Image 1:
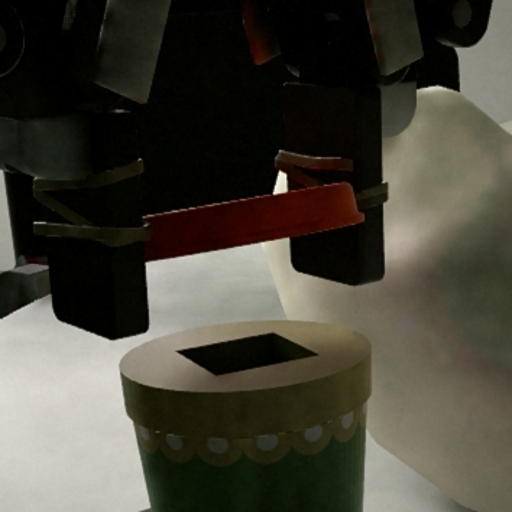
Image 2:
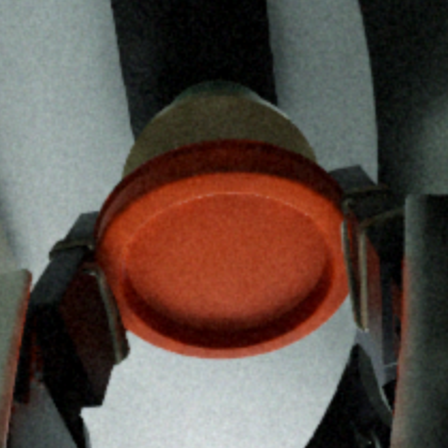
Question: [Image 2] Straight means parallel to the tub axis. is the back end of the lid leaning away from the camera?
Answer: yes
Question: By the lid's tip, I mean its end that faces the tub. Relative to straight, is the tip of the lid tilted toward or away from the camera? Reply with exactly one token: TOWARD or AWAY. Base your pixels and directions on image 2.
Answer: TOWARD
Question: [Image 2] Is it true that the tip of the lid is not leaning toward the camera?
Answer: No
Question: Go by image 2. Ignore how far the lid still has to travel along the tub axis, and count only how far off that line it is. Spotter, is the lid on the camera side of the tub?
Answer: No
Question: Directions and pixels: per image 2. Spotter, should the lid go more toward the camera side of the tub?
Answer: Yes
